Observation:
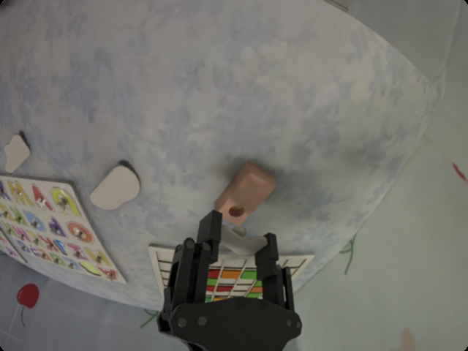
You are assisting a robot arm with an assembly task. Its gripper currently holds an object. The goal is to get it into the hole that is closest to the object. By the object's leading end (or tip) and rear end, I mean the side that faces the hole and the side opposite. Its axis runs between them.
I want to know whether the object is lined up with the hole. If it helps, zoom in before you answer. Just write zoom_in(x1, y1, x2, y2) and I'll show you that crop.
zoom_in(190, 180, 290, 280)
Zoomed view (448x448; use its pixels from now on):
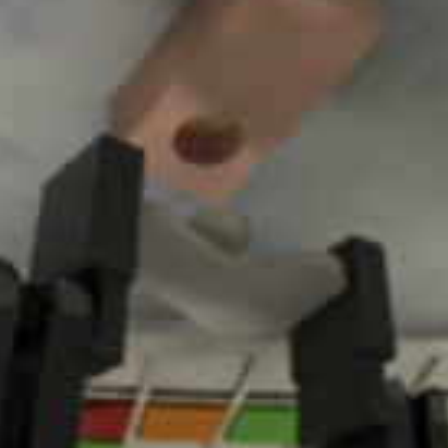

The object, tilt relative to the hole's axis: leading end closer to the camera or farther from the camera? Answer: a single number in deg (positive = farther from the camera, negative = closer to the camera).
0

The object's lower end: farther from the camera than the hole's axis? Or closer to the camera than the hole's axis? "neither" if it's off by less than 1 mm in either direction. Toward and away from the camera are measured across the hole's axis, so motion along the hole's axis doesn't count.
Closer

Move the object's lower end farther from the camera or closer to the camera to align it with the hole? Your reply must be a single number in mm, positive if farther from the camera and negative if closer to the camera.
4

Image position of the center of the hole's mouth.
[208, 141]

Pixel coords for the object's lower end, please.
[214, 220]

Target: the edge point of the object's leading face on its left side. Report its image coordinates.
[183, 223]

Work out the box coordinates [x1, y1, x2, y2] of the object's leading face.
[183, 200, 245, 239]

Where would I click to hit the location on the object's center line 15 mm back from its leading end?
[222, 291]

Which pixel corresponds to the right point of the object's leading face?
[245, 216]

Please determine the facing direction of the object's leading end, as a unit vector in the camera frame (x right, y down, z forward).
[-0.07, -0.58, 0.81]

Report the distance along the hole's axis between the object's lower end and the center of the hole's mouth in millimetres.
23 mm

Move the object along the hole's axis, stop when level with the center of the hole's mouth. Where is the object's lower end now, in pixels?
[205, 127]
